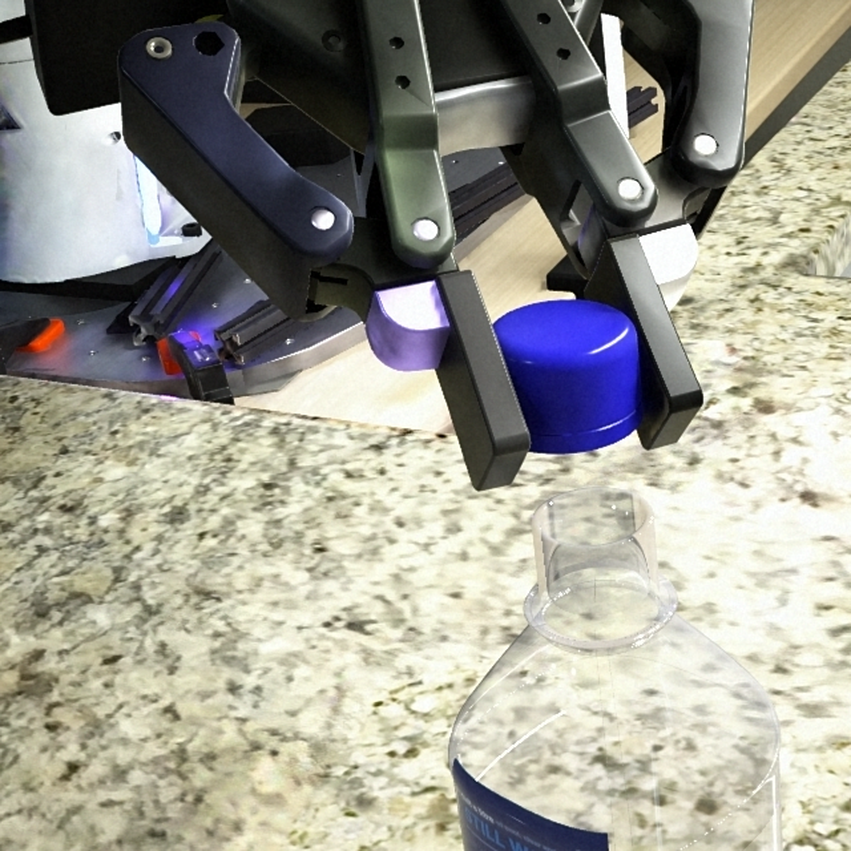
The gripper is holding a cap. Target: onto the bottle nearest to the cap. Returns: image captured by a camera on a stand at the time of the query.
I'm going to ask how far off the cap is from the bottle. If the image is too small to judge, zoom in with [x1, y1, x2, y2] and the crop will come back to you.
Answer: [370, 230, 800, 660]
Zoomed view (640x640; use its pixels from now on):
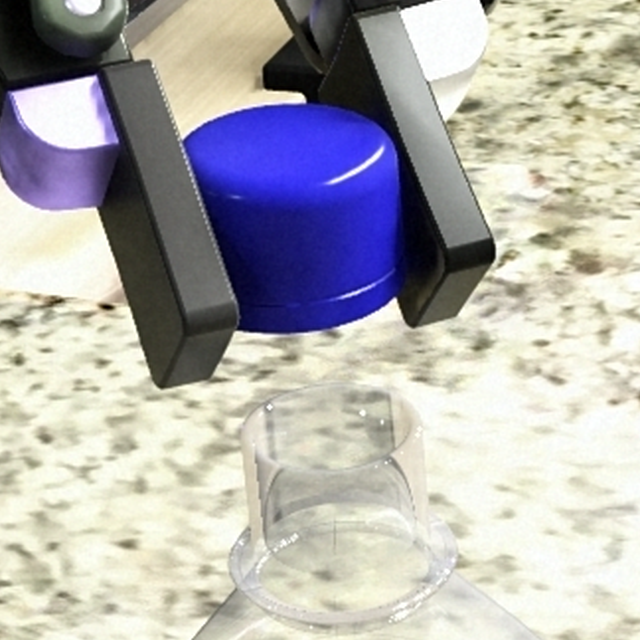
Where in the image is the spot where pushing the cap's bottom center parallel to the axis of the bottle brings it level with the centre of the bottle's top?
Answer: x=308, y=469
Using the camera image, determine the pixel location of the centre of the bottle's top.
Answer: x=330, y=428
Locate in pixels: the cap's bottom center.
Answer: x=289, y=280
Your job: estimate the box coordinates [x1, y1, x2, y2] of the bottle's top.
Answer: [240, 382, 422, 477]
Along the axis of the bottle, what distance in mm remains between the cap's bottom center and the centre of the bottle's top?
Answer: 29 mm
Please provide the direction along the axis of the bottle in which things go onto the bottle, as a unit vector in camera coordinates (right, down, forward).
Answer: [0.12, 0.88, 0.45]
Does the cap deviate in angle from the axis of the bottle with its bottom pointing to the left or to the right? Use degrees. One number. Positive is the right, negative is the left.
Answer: -2
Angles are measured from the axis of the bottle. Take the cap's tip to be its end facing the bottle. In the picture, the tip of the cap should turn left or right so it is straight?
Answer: right
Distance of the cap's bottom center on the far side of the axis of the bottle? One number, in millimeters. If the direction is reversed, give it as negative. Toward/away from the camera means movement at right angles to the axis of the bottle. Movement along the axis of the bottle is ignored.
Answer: -10
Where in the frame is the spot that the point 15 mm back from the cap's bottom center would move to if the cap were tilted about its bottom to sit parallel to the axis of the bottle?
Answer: x=279, y=175
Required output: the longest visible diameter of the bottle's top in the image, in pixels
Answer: 183 px
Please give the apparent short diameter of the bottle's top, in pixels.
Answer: 93 px
